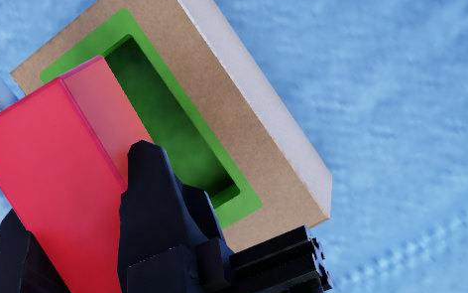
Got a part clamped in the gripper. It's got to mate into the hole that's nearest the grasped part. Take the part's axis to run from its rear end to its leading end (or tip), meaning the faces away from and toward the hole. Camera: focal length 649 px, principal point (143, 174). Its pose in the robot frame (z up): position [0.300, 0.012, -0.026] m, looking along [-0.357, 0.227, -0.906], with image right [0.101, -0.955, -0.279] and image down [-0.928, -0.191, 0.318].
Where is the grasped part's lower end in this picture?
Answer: (115, 173)

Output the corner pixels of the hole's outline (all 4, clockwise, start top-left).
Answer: (58, 87), (129, 32), (242, 192), (166, 237)

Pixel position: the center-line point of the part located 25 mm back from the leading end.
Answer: (84, 207)

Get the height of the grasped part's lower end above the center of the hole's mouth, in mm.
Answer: 30 mm

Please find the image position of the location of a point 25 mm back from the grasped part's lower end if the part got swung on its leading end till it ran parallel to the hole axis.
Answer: (82, 205)

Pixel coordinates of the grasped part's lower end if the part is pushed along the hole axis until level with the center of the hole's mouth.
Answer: (145, 143)

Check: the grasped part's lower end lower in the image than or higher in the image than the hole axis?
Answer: Lower

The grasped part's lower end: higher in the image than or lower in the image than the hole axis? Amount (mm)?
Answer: Lower, 2 mm

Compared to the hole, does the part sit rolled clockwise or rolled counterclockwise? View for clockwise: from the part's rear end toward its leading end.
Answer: Clockwise

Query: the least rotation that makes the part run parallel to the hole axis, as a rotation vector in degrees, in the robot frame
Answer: [-1, 1, 0]

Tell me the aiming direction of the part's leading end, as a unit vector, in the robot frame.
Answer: [0.02, 0.01, -1.00]

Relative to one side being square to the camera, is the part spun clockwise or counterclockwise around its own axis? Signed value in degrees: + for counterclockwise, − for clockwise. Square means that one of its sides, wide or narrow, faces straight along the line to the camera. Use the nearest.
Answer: -18.4

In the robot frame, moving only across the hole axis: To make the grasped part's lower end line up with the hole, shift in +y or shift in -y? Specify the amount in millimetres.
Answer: -y, 1 mm

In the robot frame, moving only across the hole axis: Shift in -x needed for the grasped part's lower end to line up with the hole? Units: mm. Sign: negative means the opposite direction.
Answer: -2
